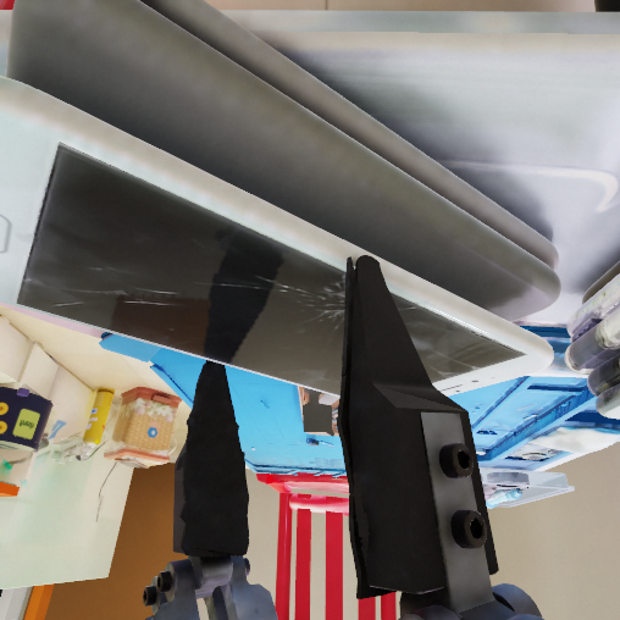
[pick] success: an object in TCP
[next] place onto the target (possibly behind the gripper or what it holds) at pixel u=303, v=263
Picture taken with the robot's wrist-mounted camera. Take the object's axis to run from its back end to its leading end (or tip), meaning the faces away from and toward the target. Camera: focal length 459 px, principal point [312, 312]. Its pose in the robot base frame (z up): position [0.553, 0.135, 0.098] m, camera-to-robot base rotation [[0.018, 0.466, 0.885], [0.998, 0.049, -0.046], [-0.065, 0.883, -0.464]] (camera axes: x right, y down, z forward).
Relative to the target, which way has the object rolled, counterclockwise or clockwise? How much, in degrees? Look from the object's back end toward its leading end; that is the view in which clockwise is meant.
0°

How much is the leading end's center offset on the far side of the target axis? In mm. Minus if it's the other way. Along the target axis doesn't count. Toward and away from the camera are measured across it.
+3.8

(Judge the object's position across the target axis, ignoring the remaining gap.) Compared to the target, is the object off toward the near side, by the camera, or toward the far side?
Toward the far side, 3.8 mm.

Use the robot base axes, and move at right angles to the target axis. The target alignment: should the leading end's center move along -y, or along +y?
+y

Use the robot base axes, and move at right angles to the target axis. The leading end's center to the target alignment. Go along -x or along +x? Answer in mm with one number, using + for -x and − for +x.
+3.3

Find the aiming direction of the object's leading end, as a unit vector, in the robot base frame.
[0.00, 0.00, -1.00]

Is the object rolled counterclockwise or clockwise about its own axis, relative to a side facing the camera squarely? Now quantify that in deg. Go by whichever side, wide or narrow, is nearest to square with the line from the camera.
clockwise, 29°

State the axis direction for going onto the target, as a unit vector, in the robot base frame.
[0.00, 0.00, -1.00]

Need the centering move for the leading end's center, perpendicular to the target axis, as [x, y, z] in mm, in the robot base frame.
[-3.3, 5.3, 0.0]

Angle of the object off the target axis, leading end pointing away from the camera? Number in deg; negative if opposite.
0

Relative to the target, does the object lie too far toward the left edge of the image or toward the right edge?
It lies too far toward the left edge.

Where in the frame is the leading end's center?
[281, 308]

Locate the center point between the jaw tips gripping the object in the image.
[270, 303]

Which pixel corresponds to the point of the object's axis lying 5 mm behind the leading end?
[280, 324]

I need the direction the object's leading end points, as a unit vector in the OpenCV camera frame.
[0.06, -0.89, 0.46]

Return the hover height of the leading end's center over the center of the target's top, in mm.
13.5 mm

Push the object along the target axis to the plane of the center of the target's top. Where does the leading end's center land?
[286, 268]

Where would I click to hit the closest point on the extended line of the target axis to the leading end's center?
[299, 303]
